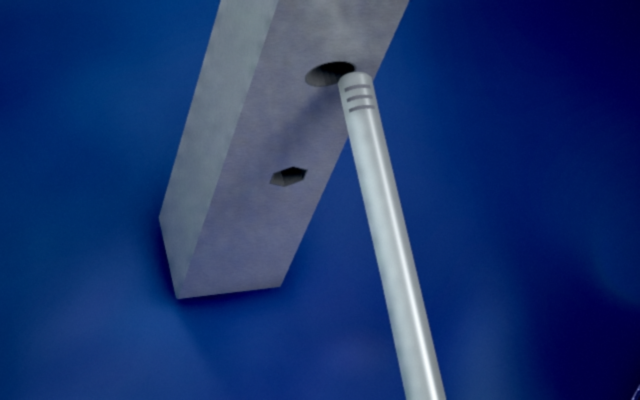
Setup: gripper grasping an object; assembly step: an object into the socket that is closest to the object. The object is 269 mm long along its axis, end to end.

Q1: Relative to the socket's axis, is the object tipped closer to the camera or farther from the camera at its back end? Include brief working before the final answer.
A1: If it were straight, the object would be seen about 60° from end-on
It's seen about 65° from end-on
Its back end leans 65 - 60 = 5° farther from the camera, so its leading end points closer to the camera
Answer: farther

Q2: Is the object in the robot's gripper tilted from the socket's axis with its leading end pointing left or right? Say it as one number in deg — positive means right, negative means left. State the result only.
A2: 1
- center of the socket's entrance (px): [330, 73]
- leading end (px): [353, 76]
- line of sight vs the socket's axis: 60°
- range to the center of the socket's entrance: 38.2 cm
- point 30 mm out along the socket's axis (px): [362, 185]
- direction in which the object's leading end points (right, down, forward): [-0.22, -0.91, 0.36]
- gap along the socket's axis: 3.0 mm
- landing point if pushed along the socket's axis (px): [350, 66]
